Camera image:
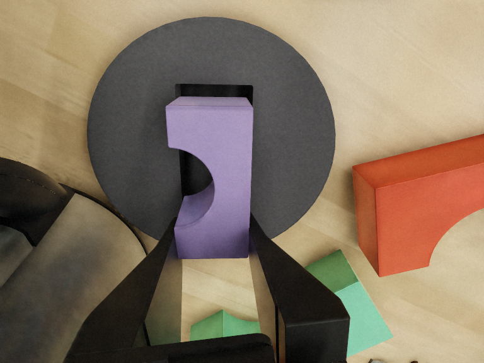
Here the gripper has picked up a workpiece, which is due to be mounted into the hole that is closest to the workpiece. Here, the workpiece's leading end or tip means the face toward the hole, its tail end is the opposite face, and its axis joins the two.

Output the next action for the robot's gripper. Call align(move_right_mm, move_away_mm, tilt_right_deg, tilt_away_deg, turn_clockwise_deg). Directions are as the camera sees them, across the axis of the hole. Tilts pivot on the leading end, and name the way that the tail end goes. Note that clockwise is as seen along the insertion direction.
align(0.2, -3.6, 1, 4, 0)
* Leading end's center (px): (214, 164)
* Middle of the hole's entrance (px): (215, 156)
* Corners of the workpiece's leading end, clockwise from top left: (178, 96), (247, 97), (244, 222), (185, 222)
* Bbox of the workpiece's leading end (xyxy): [178, 96, 247, 222]
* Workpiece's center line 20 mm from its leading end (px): (212, 177)
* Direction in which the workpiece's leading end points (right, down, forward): [-0.05, -0.36, 0.93]
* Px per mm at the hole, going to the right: 1.7
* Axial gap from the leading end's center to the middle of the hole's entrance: 4.5 mm
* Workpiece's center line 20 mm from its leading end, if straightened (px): (213, 179)
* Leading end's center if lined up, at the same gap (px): (214, 158)
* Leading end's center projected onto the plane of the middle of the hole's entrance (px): (214, 161)
